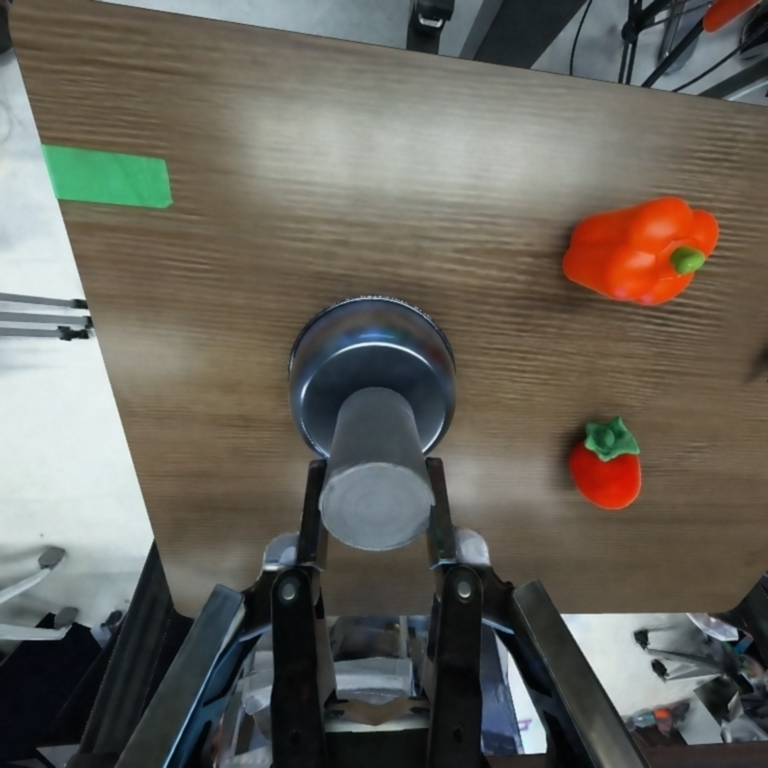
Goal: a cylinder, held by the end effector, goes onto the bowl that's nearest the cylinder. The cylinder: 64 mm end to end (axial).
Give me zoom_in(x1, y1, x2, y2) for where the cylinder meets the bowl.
zoom_in(240, 260, 560, 580)
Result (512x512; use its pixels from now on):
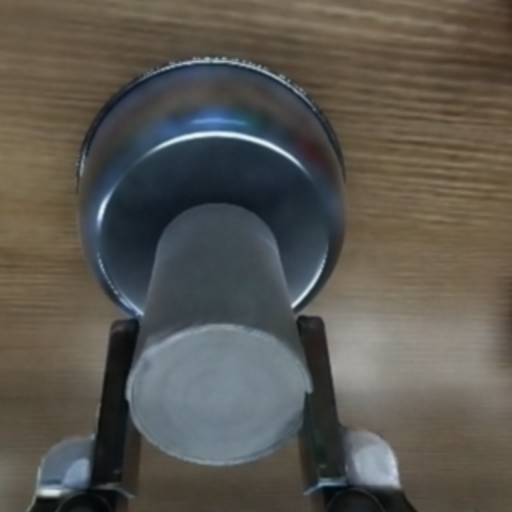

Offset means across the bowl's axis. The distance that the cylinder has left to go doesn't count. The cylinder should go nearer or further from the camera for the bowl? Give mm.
Nearer, 3.5 mm.

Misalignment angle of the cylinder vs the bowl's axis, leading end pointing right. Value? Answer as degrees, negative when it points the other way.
1
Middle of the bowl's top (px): (215, 246)
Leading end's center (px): (217, 258)
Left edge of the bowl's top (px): (95, 254)
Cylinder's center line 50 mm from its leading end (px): (219, 358)
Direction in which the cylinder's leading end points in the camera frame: [-0.03, -0.39, 0.92]
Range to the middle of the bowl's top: 16.8 cm
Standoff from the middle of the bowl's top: 2.3 mm
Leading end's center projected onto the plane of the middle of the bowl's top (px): (217, 255)
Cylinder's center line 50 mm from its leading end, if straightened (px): (223, 357)
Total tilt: 1°
